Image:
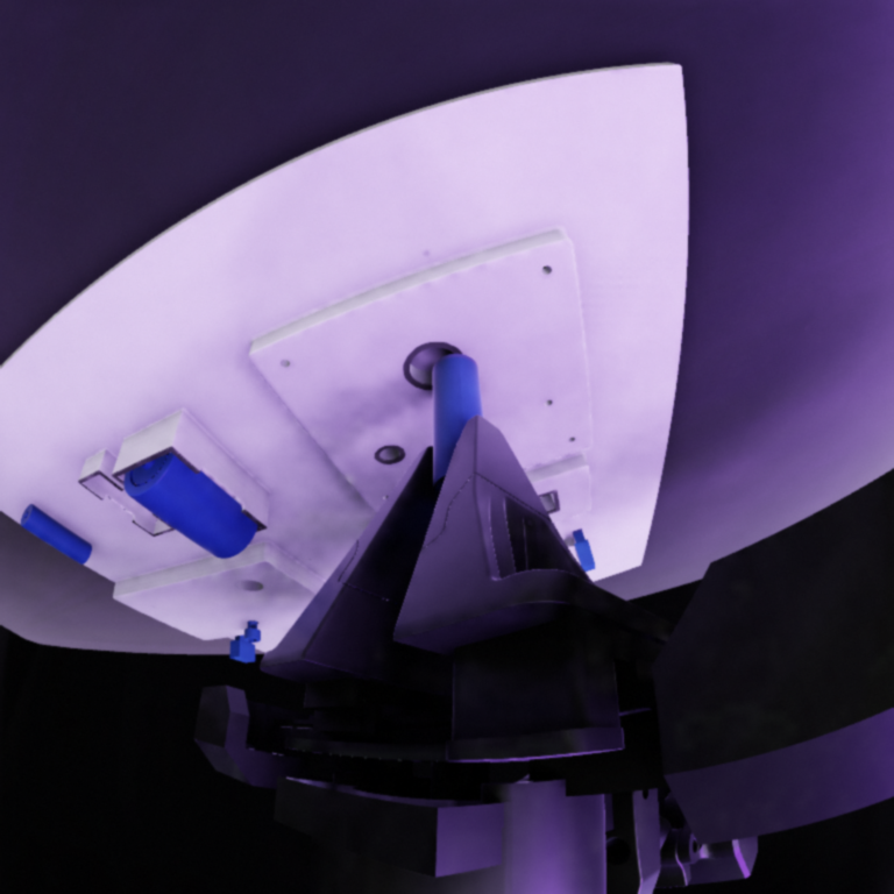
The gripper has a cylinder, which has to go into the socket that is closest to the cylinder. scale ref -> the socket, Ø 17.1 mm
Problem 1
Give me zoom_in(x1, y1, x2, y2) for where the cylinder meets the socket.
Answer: zoom_in(390, 280, 530, 420)
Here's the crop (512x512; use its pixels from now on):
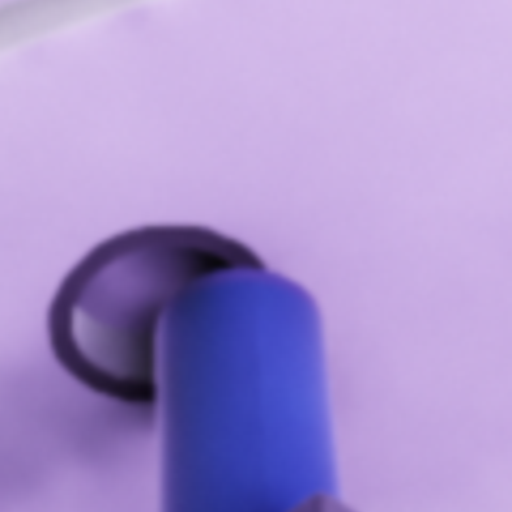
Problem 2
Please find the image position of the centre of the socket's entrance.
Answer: [162, 317]
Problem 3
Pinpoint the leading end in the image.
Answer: [240, 329]
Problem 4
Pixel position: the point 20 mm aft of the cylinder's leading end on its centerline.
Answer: [250, 483]
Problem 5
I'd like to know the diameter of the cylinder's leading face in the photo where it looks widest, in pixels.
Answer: 168 px
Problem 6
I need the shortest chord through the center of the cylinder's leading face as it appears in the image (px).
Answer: 125 px
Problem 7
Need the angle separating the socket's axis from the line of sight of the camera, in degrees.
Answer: 41 deg
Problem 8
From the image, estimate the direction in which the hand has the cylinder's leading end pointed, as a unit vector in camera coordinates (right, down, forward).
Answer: [-0.03, -0.78, 0.63]
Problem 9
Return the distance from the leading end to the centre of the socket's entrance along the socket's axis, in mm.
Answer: 3 mm
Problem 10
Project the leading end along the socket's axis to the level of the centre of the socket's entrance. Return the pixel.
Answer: [234, 307]
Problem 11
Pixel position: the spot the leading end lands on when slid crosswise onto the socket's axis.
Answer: [167, 339]
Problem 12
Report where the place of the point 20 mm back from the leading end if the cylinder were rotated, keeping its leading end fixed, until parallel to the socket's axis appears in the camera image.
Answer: [280, 479]
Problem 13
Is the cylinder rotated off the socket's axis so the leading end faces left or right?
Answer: Right
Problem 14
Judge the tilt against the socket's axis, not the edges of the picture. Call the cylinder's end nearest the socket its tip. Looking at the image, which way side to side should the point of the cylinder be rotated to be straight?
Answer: Left
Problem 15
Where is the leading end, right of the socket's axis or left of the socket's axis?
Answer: Right
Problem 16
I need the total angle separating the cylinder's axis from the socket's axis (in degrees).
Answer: 8 deg
